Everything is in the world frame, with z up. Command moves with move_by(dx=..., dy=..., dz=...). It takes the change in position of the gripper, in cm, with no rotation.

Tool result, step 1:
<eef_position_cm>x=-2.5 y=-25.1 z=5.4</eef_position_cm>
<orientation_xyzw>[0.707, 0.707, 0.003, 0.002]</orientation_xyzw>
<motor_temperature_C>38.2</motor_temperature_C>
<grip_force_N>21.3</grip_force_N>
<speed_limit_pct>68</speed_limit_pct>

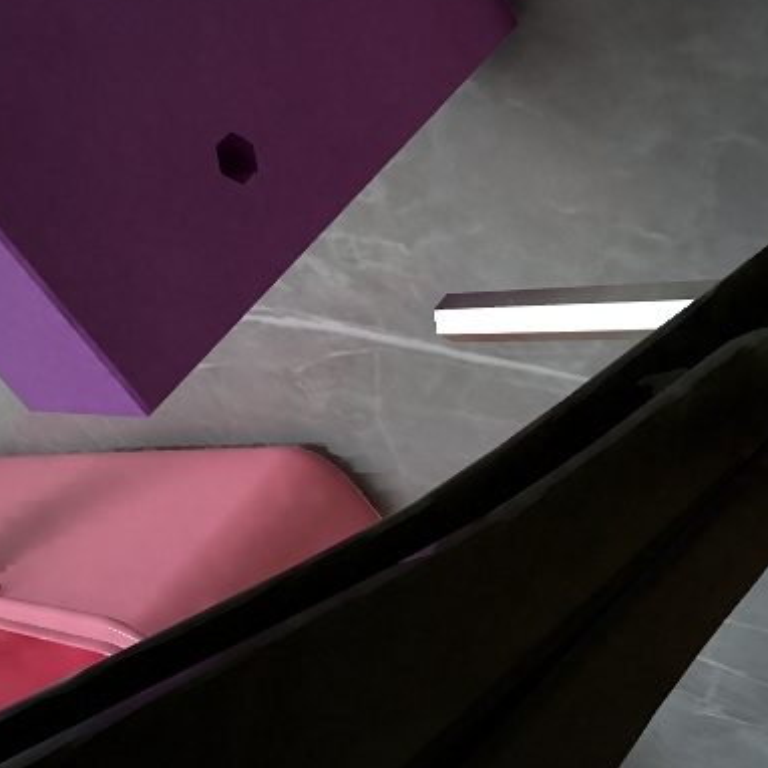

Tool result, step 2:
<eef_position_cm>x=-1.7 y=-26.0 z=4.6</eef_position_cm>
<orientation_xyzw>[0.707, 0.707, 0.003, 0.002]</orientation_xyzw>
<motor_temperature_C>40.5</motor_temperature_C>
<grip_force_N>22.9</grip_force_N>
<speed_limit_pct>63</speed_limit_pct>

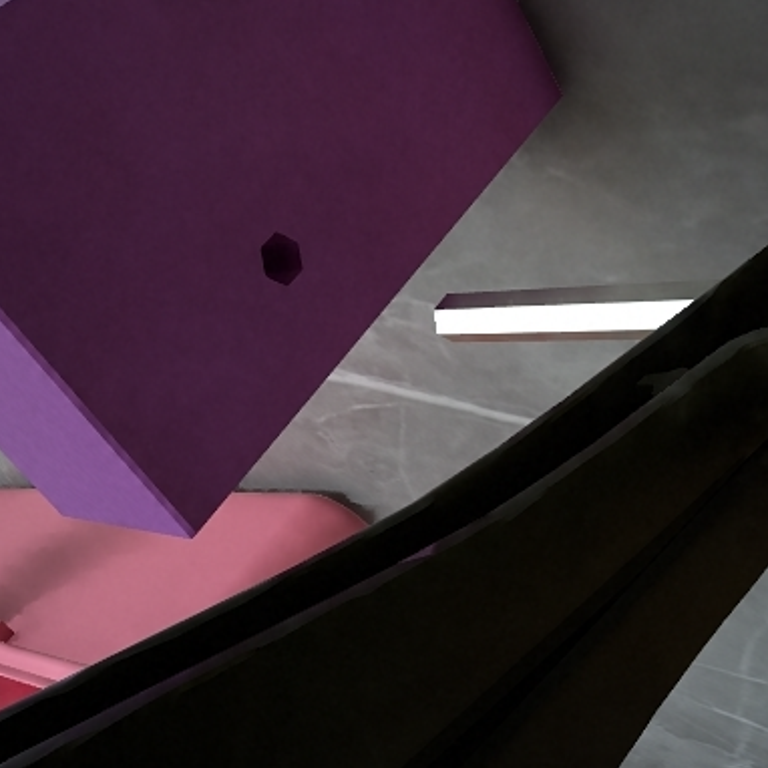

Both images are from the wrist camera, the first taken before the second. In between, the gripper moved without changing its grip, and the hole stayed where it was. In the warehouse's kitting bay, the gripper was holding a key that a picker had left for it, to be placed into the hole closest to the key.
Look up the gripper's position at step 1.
x=-2.5 y=-25.1 z=5.4

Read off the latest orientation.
[0.707, 0.707, 0.003, 0.002]

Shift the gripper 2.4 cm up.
move_by(dx=0.0, dy=0.0, dz=2.4)
